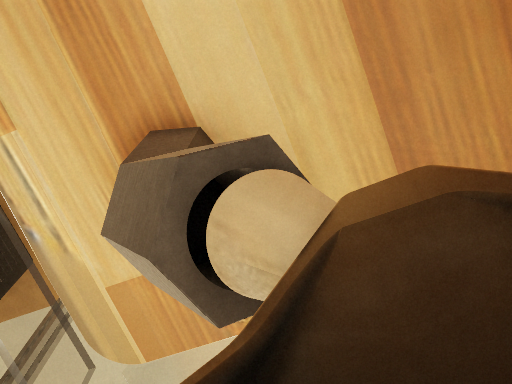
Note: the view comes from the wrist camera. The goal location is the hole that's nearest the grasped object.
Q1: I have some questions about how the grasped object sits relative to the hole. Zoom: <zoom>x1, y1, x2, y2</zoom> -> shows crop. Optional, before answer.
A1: <zoom>90, 70, 340, 320</zoom>
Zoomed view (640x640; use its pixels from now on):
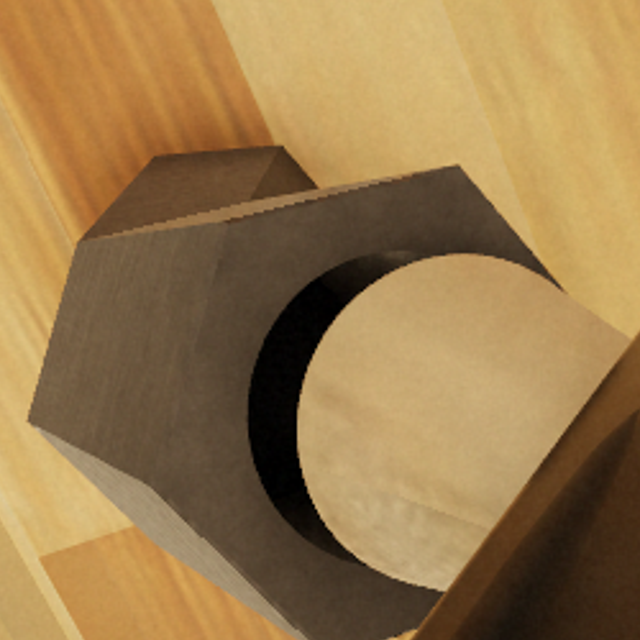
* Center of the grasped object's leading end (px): [456, 420]
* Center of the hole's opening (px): [398, 409]
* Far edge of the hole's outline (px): [533, 435]
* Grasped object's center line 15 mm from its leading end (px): [539, 458]
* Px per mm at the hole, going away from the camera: 11.4
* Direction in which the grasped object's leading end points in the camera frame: [-0.33, -0.09, 0.94]
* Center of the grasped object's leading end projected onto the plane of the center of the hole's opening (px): [402, 409]
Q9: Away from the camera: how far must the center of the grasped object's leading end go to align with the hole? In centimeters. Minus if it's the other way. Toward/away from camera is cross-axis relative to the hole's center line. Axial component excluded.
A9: -0.03
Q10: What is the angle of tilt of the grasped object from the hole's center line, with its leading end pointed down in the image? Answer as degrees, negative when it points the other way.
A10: -5
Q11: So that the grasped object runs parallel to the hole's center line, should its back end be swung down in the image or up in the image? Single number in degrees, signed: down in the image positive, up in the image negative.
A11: -5
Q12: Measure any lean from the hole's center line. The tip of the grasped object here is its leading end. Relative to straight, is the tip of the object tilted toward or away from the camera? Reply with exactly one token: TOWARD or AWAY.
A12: AWAY
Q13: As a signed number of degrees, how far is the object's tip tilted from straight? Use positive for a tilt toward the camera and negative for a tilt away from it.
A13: -4°
